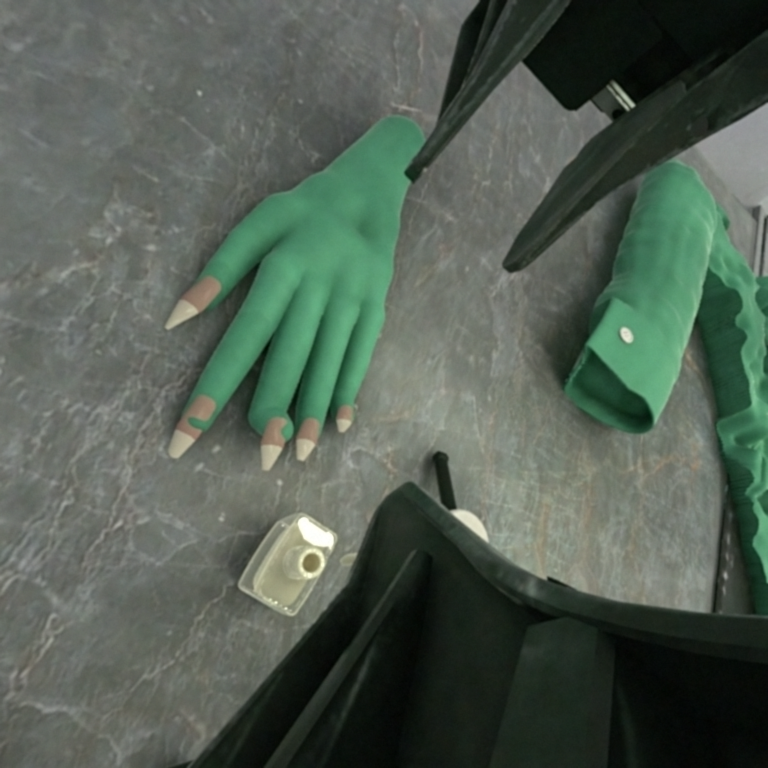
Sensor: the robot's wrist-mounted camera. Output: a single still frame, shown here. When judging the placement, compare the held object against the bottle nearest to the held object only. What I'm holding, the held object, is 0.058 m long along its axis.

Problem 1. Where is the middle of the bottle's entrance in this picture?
(311, 562)

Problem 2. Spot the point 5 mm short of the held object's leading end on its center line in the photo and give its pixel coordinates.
(351, 559)

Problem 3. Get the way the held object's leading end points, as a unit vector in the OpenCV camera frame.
[-0.55, 0.34, 0.77]

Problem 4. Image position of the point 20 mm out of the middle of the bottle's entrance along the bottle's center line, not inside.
(334, 562)

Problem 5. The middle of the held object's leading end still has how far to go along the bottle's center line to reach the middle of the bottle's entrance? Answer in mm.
30.8 mm

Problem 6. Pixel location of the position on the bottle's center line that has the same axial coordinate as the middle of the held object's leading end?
(348, 562)

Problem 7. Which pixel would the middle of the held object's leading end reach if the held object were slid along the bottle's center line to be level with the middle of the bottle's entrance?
(306, 561)

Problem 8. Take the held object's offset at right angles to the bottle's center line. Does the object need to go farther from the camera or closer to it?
Farther from the camera, by 1.8 mm.

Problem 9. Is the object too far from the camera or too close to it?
Too close to the camera, by 1.8 mm.

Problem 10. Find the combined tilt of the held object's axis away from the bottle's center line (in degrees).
5°
